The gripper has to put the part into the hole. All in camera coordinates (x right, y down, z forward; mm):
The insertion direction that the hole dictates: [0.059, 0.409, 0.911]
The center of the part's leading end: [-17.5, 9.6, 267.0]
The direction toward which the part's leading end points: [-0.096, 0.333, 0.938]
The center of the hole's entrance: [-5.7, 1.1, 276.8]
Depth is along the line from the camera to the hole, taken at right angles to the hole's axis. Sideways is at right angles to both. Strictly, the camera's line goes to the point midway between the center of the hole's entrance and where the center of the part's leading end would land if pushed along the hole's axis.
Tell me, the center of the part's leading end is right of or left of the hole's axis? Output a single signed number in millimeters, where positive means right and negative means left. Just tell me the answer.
-14
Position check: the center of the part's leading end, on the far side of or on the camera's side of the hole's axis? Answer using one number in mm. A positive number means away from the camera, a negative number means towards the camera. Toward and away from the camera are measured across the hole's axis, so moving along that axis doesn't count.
-9
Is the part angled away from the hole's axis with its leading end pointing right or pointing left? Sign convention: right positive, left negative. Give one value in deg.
-8
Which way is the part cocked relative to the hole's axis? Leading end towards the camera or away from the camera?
away
